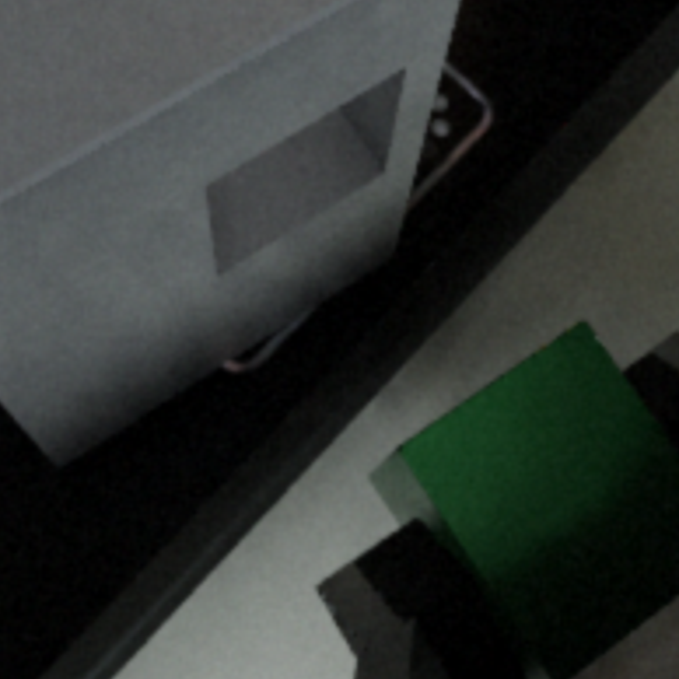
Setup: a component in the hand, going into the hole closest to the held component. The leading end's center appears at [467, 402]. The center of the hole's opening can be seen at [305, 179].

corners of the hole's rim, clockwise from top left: [205, 186], [406, 66], [384, 173], [216, 276]

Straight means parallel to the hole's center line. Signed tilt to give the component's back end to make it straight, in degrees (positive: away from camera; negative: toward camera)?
-4°
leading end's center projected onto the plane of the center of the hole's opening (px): [317, 182]

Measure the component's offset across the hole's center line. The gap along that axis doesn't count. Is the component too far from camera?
Yes

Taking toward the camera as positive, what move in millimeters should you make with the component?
5.1 mm

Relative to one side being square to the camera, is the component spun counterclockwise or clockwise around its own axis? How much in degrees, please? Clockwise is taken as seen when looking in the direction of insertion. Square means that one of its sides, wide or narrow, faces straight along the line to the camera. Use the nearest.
11° clockwise
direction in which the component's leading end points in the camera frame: [-0.57, -0.81, 0.14]

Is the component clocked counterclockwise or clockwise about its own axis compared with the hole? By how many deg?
0°
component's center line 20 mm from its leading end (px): [560, 539]
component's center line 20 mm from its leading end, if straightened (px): [561, 539]
